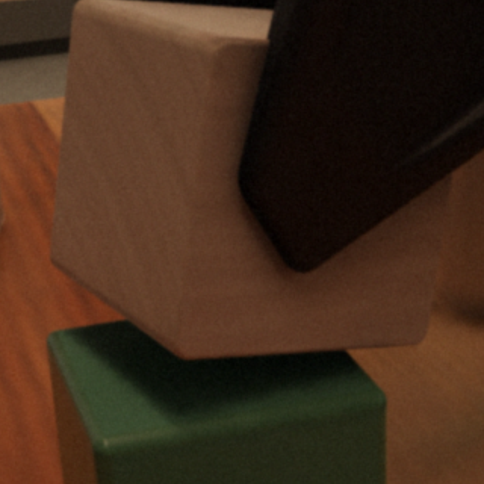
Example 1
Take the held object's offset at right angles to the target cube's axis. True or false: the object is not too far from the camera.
False
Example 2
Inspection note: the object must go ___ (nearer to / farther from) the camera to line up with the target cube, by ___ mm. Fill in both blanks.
Nearer to, 4.3 mm
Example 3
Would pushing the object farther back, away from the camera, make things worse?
Yes
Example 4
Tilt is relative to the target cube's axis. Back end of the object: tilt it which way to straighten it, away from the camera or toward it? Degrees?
Toward the camera, 6.7°
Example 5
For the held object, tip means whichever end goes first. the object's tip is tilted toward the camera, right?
yes
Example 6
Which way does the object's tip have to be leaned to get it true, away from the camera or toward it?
Away
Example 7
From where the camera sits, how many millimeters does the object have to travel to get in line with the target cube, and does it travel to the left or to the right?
2.8 mm, to the left
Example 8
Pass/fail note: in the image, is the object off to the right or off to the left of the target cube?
Off to the right
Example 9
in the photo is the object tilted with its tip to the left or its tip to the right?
left
